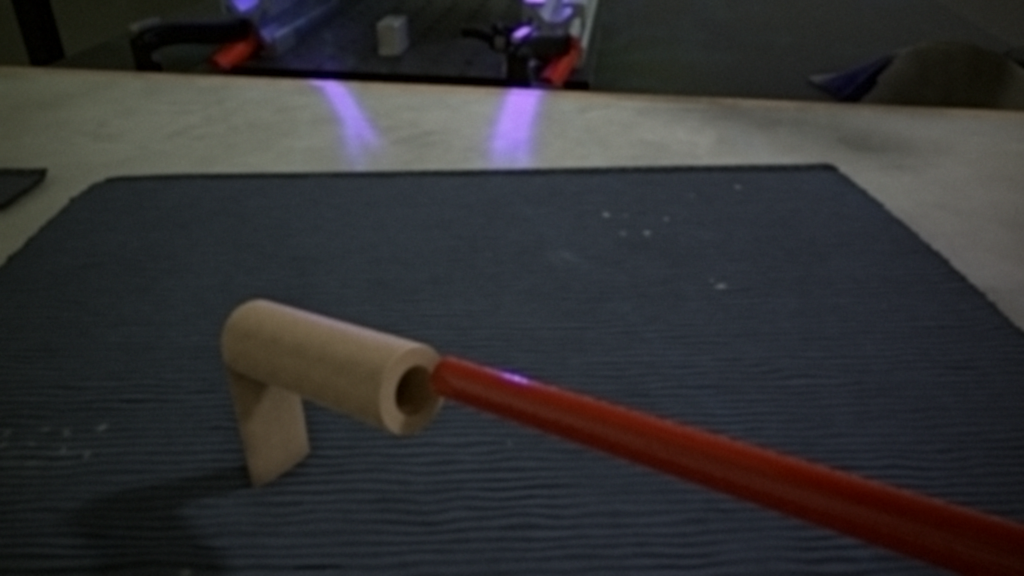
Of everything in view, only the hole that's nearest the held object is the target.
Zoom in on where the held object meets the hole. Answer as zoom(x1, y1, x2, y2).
zoom(350, 250, 590, 490)
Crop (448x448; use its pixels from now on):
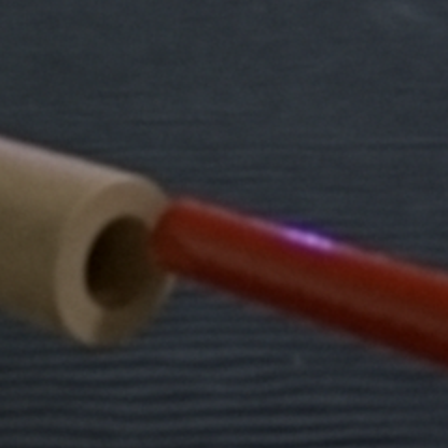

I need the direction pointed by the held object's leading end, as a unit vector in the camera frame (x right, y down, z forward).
[-0.77, -0.16, 0.62]

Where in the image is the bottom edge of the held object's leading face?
[164, 273]

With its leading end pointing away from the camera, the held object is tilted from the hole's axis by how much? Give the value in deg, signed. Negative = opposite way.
0

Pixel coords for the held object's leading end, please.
[176, 236]

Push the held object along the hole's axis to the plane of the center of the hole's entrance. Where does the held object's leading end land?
[157, 231]

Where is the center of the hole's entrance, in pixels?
[120, 262]

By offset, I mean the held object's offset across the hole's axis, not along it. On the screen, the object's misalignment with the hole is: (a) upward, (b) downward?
(a) upward

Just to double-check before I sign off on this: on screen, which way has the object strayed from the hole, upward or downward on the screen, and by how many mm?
Upward, 3.9 mm

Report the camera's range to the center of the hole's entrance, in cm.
14.1 cm

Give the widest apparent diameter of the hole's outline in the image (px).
100

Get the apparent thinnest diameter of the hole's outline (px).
68

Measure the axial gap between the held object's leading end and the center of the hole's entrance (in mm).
2.6

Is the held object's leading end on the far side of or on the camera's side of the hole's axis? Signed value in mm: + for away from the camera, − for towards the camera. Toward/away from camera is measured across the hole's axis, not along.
3.5

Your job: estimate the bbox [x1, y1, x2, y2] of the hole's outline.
[83, 214, 155, 310]

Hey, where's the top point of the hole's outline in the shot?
[136, 215]

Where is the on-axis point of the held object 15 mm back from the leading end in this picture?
[295, 274]

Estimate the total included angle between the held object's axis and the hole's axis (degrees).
1
